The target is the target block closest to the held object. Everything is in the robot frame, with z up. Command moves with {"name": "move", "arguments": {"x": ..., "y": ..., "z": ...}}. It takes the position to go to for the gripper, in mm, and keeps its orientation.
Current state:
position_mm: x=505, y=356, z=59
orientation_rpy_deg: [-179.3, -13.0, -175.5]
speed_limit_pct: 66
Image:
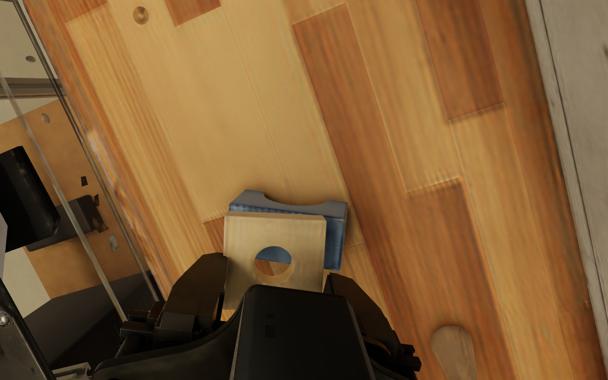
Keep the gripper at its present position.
{"name": "move", "arguments": {"x": 505, "y": 356, "z": 59}}

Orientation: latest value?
[-179.3, -13.0, -175.5]
